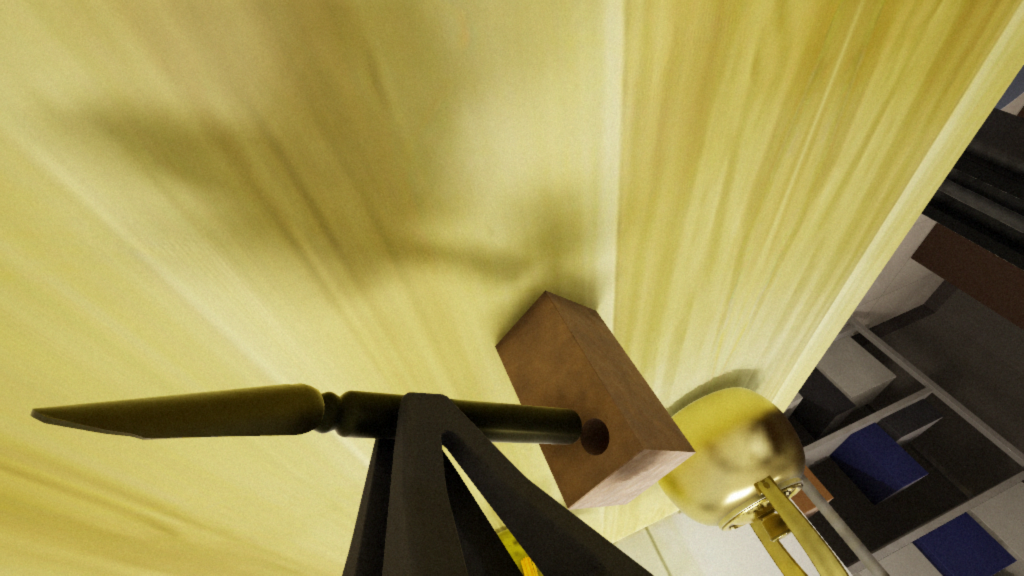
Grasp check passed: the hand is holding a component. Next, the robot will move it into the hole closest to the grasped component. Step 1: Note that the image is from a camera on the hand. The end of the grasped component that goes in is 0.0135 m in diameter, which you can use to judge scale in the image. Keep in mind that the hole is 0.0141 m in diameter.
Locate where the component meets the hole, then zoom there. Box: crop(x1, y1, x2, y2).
crop(470, 320, 650, 500)
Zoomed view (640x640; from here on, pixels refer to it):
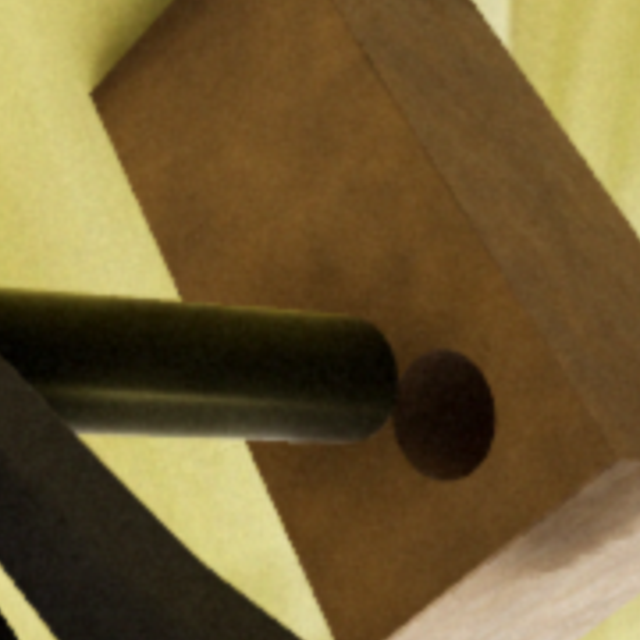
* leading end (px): (352, 378)
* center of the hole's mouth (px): (442, 414)
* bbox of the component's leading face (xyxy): [306, 315, 402, 443]
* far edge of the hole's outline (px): (391, 409)
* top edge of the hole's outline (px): (444, 349)
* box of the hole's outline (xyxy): [392, 349, 496, 481]
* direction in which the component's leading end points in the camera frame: [0.72, 0.23, 0.66]

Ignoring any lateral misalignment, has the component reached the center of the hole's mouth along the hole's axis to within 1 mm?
no
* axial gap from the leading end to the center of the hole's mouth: 11.3 mm
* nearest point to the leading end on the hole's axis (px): (381, 409)
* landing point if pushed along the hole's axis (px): (413, 384)
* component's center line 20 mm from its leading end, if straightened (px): (231, 365)

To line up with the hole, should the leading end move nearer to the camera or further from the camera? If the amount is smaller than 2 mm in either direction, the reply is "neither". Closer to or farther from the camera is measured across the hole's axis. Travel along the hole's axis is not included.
nearer

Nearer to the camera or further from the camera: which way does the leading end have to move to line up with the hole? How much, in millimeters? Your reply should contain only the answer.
nearer, 4.2 mm

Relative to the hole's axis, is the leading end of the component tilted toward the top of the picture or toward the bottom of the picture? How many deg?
up, 2 degrees

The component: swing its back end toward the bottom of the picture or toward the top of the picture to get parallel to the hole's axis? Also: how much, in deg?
up, 2 degrees
